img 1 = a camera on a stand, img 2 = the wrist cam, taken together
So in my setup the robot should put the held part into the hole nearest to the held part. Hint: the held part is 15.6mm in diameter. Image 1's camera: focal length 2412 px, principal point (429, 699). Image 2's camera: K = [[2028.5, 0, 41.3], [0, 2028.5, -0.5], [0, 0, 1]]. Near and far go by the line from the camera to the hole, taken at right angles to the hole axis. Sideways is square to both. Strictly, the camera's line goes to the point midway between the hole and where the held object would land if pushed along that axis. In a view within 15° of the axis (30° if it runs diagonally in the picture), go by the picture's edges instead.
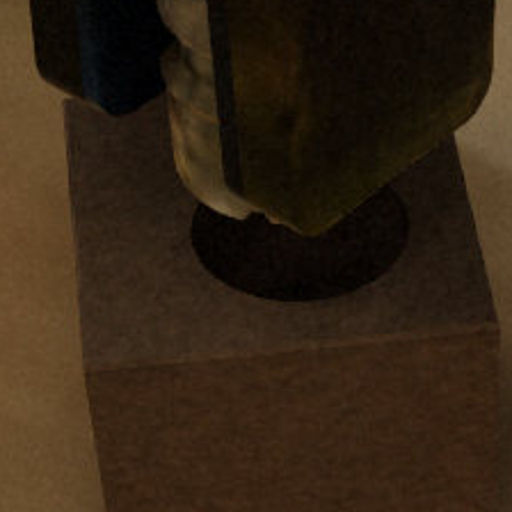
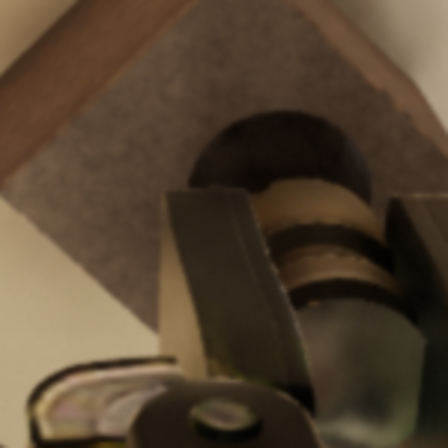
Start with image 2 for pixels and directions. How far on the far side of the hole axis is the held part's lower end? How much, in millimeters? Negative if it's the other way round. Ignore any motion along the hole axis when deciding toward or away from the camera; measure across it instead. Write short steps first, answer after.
Image 2: leading end at (295, 253), hole at (278, 198)
Image 1: leading end at (281, 163), hole at (300, 227)
Let g be the gap along the axis, d the offset away from image 2's camera, and s the offset to the right in image 2
s ≈ -0.4 mm
In image 2 it looks 5.0 mm out along the axis: 0.41 g + 0.91 d = 5.0
In image 1 it looks 4.7 mm out along the axis: 0.76 g - 0.61 d - 0.22 s = 4.7
Solving: g = 7.7 mm, d = 2.0 mm
Answer: +2.0
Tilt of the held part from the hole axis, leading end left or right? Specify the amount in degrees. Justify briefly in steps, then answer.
Leading end at (295, 253)
20 mm back along its center line: (334, 367)
If it were straight, that would be at (336, 361)
The difference has a component of 4.0 px left
At about 12.97 px/mm, that's 4.0 / 12.97 = 0.3 mm
Its back end leans asin(0.3 / 20) = 1° that way, so its leading end points right
Answer: 1° right
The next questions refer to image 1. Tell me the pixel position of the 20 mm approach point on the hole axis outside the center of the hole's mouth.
(286, 6)
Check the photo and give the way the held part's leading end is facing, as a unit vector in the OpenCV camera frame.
[0.03, 0.61, 0.80]
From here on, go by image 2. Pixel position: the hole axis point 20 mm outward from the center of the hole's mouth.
(316, 294)
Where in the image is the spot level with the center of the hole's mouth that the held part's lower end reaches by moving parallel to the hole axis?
(281, 218)
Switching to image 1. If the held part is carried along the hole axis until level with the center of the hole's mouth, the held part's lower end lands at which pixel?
(286, 243)
